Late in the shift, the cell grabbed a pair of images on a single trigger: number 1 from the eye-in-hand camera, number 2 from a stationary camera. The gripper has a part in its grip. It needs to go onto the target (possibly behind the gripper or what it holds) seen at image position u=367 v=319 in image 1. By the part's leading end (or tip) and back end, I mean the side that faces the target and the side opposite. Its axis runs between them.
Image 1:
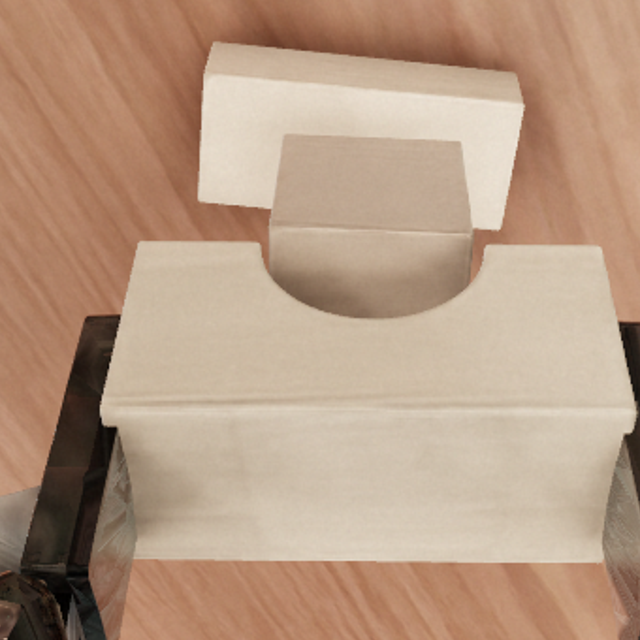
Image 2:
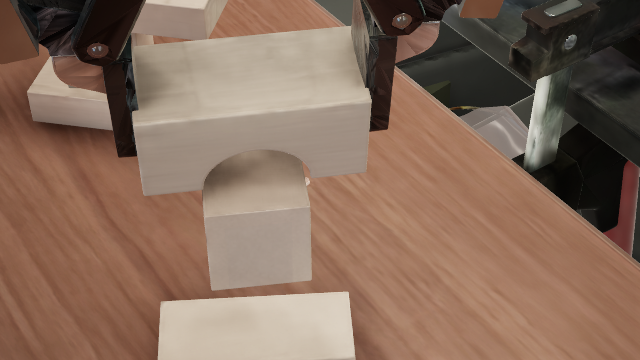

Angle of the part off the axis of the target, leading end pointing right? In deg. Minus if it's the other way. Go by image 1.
0
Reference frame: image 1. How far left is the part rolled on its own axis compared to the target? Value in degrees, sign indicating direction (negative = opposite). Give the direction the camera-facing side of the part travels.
1
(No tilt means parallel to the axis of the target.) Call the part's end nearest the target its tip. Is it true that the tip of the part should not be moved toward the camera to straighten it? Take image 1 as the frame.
Yes
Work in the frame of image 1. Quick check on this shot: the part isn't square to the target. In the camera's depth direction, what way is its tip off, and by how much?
Toward the camera, 9°
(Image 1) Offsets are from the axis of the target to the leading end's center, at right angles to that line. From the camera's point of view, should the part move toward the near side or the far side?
Toward the far side.
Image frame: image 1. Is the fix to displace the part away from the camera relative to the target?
Yes
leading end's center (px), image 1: (369, 319)
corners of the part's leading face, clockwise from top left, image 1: (138, 238), (601, 243), (576, 392), (158, 388)
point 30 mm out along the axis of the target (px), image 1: (365, 463)
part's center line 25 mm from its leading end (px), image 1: (368, 465)
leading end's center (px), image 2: (250, 146)
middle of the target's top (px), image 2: (252, 175)
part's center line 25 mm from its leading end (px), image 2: (247, 82)
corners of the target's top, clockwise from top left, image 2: (196, 146), (298, 137), (311, 206), (202, 216)
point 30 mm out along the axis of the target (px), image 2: (247, 88)
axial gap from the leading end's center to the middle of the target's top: 6.7 mm
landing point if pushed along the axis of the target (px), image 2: (251, 164)
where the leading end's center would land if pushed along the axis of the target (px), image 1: (369, 291)
